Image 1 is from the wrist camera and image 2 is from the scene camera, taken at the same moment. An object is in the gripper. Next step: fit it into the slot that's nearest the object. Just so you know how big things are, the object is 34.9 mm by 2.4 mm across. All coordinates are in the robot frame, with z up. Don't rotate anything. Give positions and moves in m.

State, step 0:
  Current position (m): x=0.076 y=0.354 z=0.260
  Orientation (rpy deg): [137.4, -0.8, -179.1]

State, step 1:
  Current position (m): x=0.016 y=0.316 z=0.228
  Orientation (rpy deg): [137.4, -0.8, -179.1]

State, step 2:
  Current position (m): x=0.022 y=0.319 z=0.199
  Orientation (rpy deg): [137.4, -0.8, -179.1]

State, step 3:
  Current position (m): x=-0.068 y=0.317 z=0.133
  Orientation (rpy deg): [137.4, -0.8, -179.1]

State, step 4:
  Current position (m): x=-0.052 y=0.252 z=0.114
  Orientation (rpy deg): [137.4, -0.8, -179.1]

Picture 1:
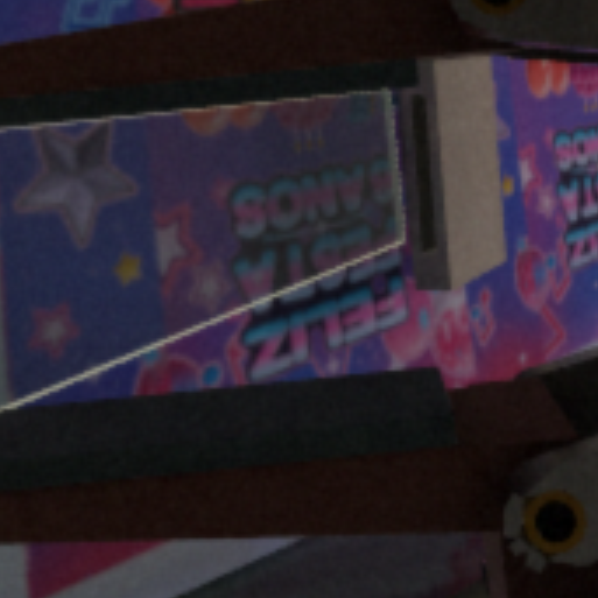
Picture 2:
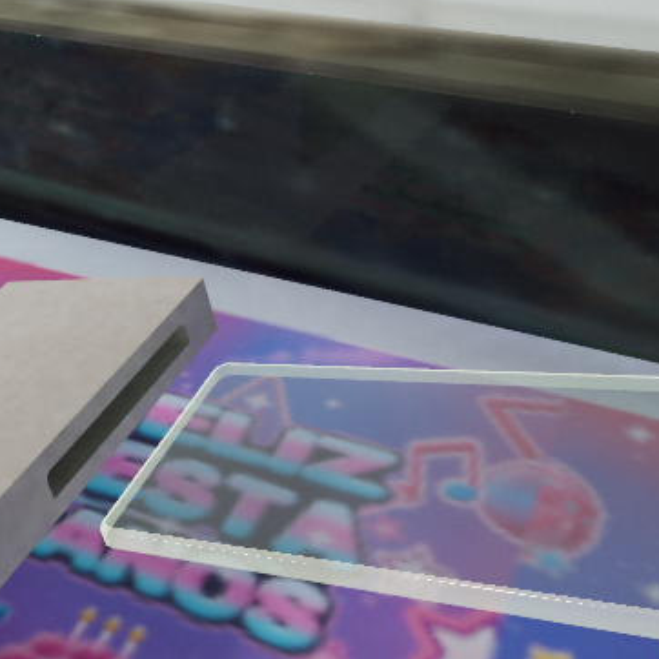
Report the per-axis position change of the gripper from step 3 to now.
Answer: x=0.016 y=-0.065 z=-0.019
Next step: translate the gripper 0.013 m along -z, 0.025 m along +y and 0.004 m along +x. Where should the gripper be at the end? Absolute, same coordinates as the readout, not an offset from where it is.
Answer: x=-0.048 y=0.277 z=0.101
